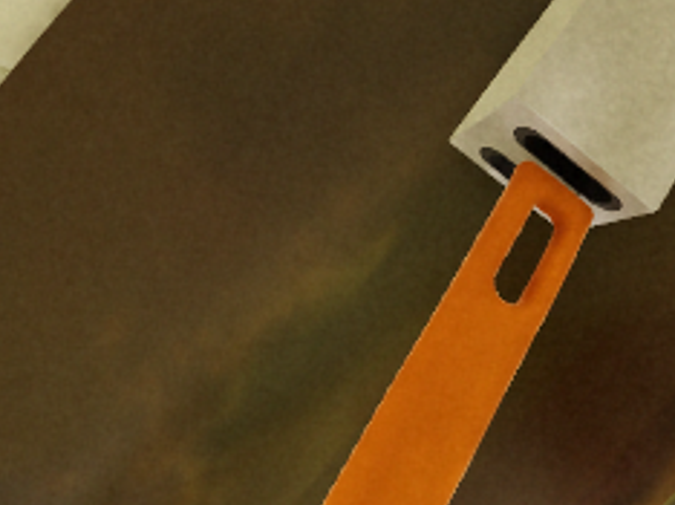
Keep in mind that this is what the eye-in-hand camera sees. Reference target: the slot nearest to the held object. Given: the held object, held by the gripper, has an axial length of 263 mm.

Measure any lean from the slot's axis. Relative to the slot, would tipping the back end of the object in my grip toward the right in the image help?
No

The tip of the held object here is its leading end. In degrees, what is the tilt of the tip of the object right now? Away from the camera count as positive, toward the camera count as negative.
+19°

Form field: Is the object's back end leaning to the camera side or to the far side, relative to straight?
The back end leans 19° to the camera side.
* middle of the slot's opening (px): (567, 170)
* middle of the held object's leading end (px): (559, 186)
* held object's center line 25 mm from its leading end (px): (515, 269)
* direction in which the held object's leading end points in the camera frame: [0.40, -0.67, 0.63]
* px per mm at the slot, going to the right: 4.4
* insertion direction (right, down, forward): [0.54, -0.77, 0.34]
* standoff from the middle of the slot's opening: 4.3 mm
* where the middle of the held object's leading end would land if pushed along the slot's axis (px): (568, 171)
